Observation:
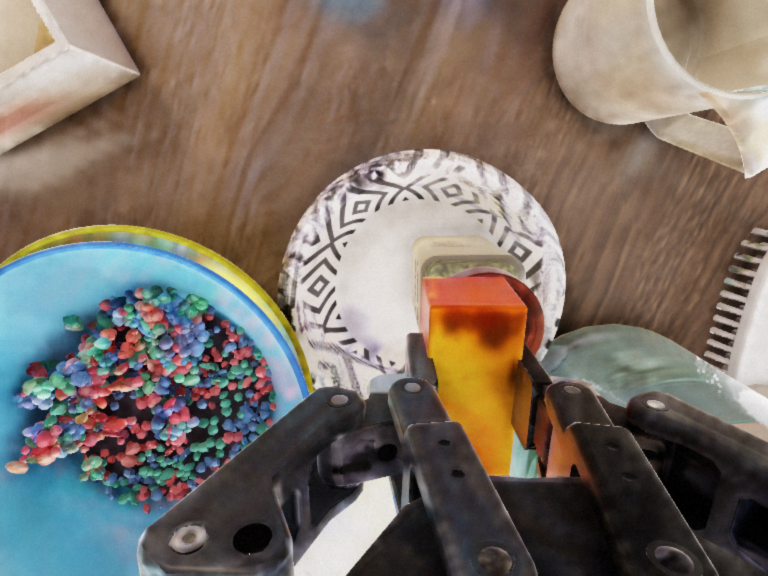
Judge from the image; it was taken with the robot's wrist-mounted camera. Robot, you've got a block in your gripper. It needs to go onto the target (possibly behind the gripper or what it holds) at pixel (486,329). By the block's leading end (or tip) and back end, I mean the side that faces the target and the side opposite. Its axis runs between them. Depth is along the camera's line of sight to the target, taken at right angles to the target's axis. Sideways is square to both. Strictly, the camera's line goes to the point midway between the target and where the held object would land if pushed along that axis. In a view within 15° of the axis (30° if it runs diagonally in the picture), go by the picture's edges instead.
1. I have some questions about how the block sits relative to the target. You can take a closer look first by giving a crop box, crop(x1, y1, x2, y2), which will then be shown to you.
crop(230, 220, 540, 530)
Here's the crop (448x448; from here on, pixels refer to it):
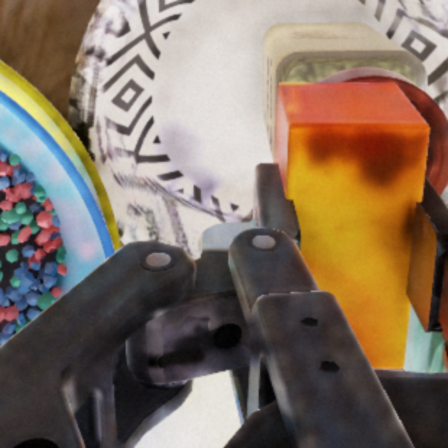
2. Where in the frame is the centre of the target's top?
(371, 158)
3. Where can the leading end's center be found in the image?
(329, 193)
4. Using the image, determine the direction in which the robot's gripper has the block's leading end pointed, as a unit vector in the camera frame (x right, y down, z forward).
[-0.01, -0.32, 0.95]
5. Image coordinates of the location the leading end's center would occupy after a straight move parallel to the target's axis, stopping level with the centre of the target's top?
(325, 182)
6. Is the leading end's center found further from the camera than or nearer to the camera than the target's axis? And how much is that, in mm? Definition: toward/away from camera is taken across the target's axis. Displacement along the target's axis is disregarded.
Further, 0.4 mm
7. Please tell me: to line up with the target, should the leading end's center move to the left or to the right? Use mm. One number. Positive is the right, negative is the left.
13.5
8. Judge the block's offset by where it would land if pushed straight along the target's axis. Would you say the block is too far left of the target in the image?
Yes
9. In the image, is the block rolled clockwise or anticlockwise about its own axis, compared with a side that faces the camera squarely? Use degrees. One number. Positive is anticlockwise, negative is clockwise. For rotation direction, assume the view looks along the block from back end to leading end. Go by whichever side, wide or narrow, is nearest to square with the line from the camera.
-20
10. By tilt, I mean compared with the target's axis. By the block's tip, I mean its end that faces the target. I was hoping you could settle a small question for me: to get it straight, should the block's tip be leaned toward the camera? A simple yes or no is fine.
No
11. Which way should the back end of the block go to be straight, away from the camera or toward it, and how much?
Toward the camera, 5 degrees.
